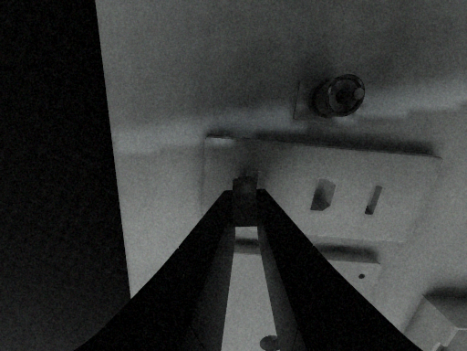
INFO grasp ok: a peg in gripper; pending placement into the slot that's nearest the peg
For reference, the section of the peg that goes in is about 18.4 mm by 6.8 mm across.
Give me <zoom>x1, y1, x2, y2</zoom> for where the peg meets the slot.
<zoom>200, 140, 310, 250</zoom>
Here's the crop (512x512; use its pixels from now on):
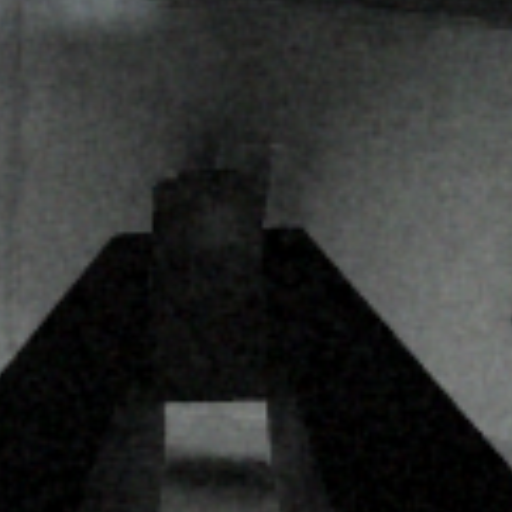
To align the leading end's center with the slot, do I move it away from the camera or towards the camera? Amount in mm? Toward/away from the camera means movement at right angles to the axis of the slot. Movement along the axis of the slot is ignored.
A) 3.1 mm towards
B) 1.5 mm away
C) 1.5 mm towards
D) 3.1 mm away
C
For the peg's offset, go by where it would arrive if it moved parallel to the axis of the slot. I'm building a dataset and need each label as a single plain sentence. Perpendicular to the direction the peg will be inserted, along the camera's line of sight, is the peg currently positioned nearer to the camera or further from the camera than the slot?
It is positioned further from the camera.
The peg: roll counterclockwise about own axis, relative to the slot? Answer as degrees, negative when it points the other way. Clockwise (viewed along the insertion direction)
9
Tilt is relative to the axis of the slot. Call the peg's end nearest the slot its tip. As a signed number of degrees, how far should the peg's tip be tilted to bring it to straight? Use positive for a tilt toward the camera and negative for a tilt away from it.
+6°
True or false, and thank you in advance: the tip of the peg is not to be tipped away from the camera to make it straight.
True
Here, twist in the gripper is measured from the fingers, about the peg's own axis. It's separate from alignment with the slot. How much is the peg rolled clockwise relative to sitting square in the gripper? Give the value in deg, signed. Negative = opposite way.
0
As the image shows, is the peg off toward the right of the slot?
No
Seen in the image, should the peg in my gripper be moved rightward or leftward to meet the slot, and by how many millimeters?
Rightward, 3.9 mm
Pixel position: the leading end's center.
[212, 249]
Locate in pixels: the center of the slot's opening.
[244, 227]
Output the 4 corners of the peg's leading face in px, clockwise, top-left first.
[176, 171], [239, 167], [246, 326], [187, 328]
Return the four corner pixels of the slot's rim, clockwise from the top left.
[219, 141], [289, 147], [266, 309], [201, 303]
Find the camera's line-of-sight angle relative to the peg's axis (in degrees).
18°
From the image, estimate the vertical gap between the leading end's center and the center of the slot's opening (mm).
1.2 mm
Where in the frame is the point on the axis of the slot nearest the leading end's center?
[245, 231]
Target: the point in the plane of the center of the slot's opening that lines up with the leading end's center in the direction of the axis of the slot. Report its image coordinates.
[211, 245]
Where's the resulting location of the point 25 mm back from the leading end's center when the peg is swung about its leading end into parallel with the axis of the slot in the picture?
[228, 371]
